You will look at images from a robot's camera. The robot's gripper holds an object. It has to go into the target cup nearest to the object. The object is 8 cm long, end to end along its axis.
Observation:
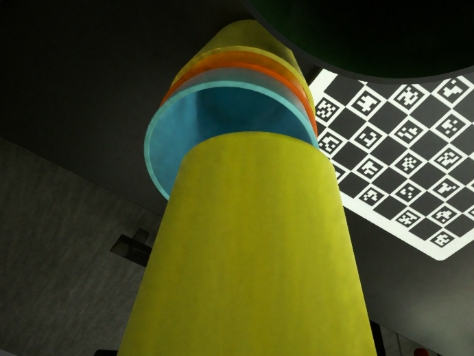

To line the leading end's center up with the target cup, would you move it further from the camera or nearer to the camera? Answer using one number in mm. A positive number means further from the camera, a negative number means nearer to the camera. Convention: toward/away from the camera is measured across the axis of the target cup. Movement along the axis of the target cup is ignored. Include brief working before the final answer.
Leading end at (257, 174), target cup at (230, 163)
Gap along the axis ≈ 22.5 mm
Pushed straight in, it lands at (259, 142)
Its miss has a component of 24.2 px nearer to the camera
Scale that way ≈ 1.92 px/mm
Offset = 24.2 / 1.92 = 12.6 mm
Final answer: +12.6
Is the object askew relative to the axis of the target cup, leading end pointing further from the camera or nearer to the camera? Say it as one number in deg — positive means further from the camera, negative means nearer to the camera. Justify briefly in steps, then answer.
If it were straight, the object would be seen about 37° from end-on
It's seen about 59° from end-on
Its rear end leans 59 - 37 = 22° further from the camera, so its leading end points nearer to the camera
Final answer: -22
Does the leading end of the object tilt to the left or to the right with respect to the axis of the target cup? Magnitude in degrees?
Left, 3°
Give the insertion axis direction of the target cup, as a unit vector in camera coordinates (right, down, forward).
[0.08, -0.56, 0.82]
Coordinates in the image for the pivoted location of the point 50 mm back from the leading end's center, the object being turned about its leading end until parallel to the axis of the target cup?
(247, 282)
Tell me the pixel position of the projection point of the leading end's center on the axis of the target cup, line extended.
(225, 196)
